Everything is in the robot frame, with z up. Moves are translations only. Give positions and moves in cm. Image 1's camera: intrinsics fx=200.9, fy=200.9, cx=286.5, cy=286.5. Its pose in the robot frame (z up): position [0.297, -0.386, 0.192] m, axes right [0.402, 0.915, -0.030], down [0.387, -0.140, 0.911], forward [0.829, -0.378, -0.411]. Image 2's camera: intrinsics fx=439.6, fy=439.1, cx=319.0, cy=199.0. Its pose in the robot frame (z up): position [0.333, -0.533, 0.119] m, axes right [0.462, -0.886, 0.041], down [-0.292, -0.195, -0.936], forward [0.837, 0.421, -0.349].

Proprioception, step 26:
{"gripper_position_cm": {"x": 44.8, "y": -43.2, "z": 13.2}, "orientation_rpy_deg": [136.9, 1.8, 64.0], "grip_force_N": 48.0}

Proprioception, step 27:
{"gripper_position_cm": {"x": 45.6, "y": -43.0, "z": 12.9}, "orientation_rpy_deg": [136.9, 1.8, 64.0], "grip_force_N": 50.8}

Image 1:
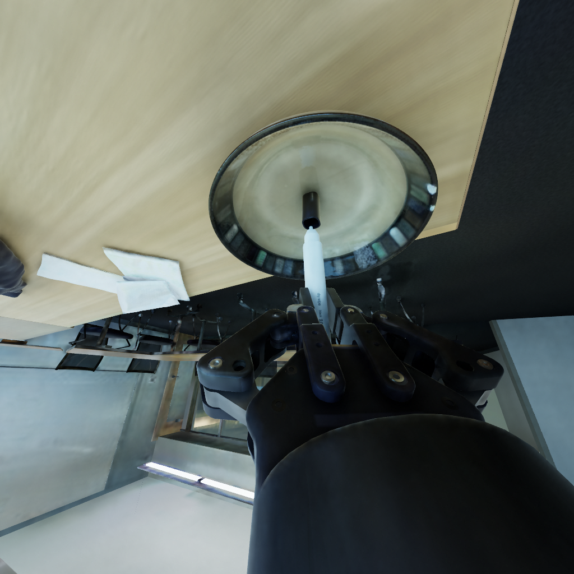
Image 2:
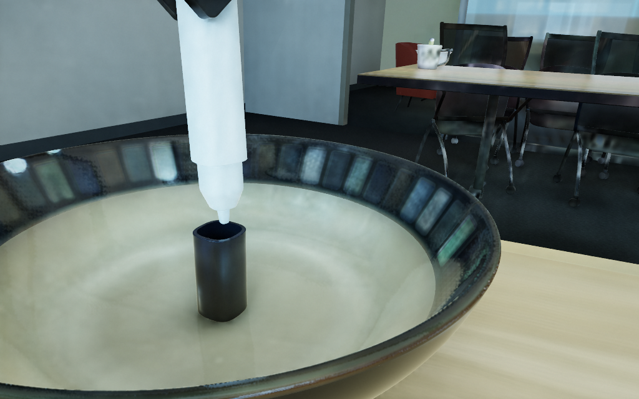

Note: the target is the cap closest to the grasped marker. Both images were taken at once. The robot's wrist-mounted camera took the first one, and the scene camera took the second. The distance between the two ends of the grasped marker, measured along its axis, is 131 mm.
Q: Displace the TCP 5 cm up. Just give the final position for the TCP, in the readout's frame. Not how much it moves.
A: {"x": 45.6, "y": -43.0, "z": 17.9}

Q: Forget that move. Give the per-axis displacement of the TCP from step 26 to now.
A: {"x": 0.8, "y": 0.2, "z": -0.3}
